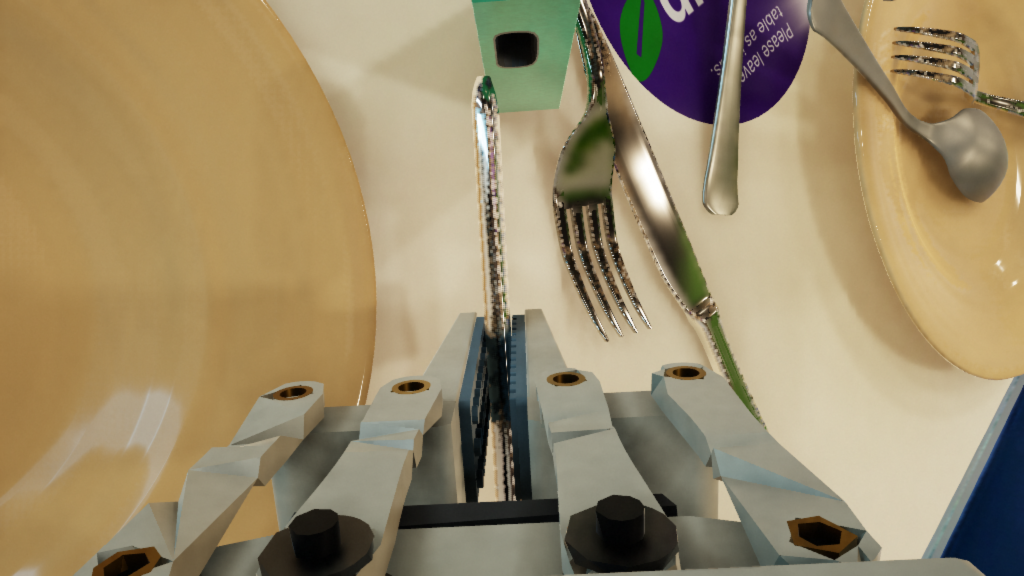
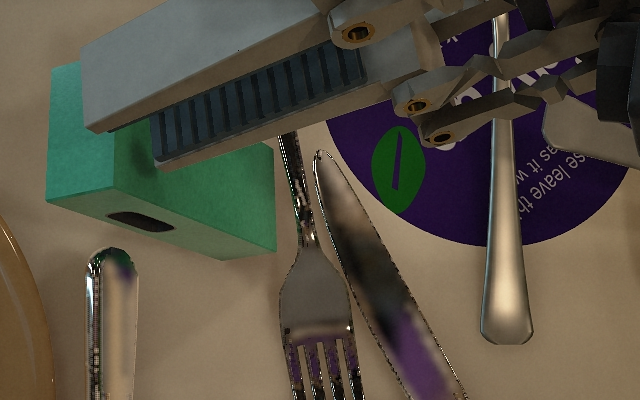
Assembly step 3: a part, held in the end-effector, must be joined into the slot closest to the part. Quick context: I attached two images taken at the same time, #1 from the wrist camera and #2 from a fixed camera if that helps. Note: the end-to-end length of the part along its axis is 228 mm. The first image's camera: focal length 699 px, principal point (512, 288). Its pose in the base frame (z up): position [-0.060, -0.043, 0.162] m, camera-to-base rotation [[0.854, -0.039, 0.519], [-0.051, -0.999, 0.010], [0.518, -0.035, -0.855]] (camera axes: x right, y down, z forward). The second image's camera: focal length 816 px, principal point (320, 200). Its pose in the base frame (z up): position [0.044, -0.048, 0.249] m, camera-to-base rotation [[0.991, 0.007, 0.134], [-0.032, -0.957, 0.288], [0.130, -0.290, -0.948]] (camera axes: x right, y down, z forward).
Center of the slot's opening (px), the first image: (516, 50)
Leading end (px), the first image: (484, 80)
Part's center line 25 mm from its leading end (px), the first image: (490, 191)
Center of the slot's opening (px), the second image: (143, 222)
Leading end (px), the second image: (113, 248)
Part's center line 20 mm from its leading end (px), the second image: (111, 321)
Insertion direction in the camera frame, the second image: [-0.05, -0.96, 0.29]
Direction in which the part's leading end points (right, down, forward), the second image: [-0.04, -0.96, 0.27]
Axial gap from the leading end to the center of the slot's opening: 7 mm
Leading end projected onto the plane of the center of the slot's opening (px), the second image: (114, 224)
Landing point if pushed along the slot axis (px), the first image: (482, 49)
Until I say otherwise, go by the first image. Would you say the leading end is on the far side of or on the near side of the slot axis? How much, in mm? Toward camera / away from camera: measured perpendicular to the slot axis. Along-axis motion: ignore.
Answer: Near side, 3 mm
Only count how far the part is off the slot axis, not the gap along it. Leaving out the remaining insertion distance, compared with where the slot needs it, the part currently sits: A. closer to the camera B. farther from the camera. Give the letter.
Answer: A
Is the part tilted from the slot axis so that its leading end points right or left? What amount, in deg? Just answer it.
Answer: Right, 1 degree
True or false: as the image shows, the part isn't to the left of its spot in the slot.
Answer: False
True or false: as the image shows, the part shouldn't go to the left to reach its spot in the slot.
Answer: True
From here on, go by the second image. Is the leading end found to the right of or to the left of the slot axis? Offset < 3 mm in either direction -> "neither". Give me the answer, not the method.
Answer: Left
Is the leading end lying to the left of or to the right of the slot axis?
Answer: Left
